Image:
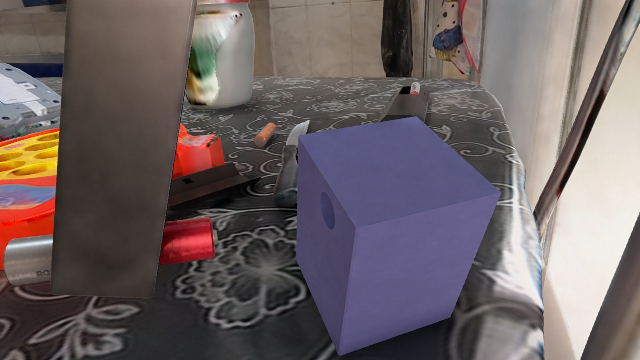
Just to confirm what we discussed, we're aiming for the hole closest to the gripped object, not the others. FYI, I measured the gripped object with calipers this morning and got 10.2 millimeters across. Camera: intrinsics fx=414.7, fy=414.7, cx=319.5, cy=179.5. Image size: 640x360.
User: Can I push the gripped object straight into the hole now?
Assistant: Not yet. Swing the gripped object's back end 6° down in the image and 2° closer to the camera, pivoting on its leading end. Shift the gripped object 4.8 mm farther from the camera. Then slide it straight in.
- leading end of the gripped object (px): (217, 236)
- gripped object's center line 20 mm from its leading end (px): (130, 247)
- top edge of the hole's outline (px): (323, 191)
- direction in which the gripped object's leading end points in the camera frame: [0.96, -0.09, 0.27]
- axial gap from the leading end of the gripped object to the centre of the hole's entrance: 31.3 mm
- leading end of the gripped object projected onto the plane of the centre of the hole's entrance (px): (332, 210)
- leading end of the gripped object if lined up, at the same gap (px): (216, 235)
